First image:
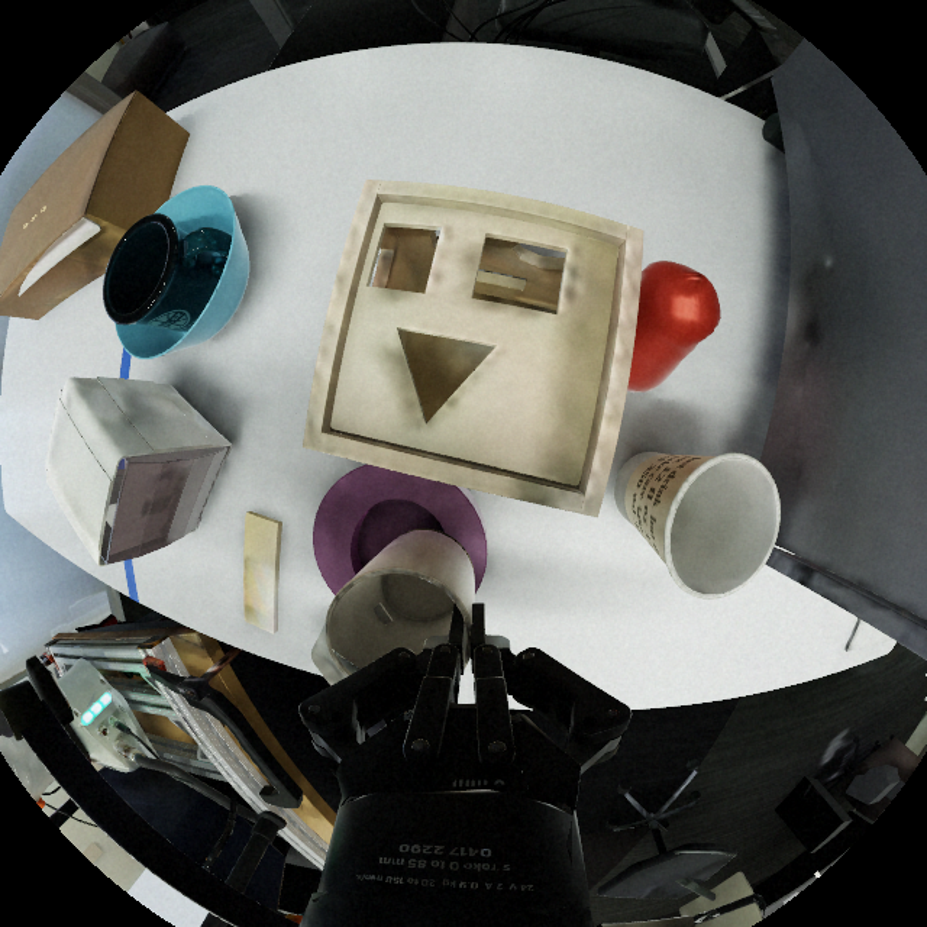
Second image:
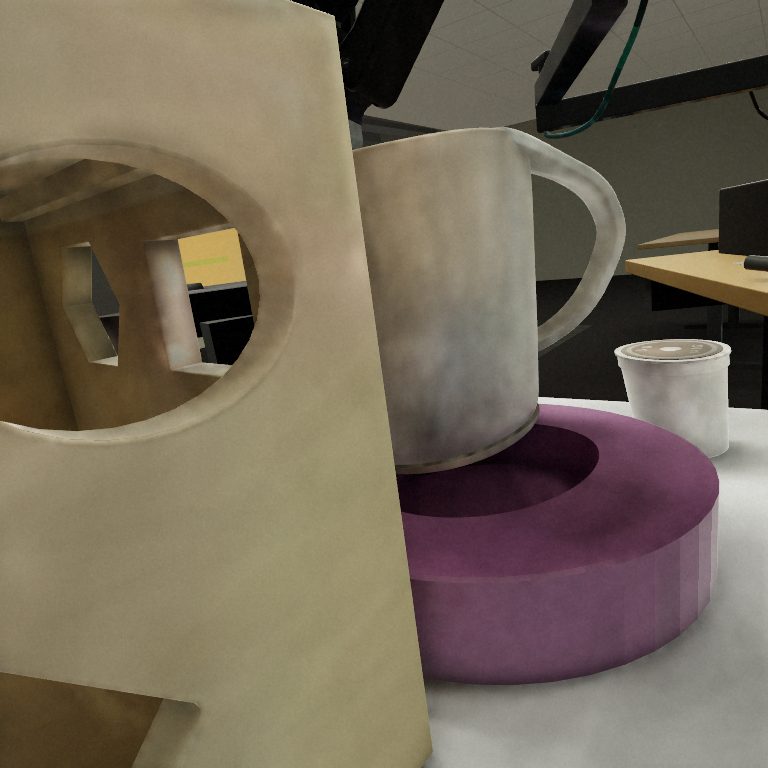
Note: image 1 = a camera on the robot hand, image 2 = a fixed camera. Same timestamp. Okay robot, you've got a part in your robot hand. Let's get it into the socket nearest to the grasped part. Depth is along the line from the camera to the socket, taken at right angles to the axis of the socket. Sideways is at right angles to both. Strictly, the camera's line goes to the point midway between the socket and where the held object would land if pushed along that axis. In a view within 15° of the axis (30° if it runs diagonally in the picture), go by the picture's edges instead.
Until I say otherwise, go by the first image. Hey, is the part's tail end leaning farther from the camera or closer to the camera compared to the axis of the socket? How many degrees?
5° closer
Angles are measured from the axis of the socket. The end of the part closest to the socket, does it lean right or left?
It leans right.
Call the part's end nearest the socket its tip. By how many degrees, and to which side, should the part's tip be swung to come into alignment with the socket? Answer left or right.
3 degrees, left
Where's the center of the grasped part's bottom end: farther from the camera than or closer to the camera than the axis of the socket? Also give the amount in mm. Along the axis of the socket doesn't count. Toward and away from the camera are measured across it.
6.8 mm farther
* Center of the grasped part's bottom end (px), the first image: x=422, y=579
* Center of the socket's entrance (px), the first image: x=395, y=551
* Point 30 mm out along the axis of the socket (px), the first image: x=385, y=565
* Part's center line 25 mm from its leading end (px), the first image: x=417, y=589
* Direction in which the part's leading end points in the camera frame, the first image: [0.06, -0.01, 1.00]
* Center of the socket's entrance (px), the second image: x=480, y=461
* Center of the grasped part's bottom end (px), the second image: x=441, y=425
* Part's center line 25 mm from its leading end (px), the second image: x=432, y=366
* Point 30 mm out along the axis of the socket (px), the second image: x=473, y=378
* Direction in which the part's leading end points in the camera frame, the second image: [0.16, 0.94, 0.31]
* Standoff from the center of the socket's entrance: 5.6 mm
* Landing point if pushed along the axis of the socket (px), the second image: x=442, y=438
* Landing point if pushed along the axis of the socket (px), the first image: x=424, y=576
